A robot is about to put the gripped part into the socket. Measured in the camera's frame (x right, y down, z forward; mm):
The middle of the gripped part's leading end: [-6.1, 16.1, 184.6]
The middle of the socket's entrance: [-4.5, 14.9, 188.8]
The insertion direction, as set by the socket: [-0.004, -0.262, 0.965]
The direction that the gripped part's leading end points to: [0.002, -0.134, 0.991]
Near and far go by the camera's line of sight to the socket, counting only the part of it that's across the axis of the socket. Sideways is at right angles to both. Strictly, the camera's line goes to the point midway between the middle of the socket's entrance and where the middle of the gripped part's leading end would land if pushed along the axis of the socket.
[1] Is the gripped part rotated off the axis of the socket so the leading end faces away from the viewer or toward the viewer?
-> away
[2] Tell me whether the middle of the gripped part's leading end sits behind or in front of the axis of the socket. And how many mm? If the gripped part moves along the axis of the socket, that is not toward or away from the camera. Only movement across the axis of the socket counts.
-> behind, 0.2 mm
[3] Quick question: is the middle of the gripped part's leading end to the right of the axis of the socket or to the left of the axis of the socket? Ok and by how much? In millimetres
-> left, 1.6 mm
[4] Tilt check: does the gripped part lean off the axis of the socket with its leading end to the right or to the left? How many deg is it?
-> right, 0.9°
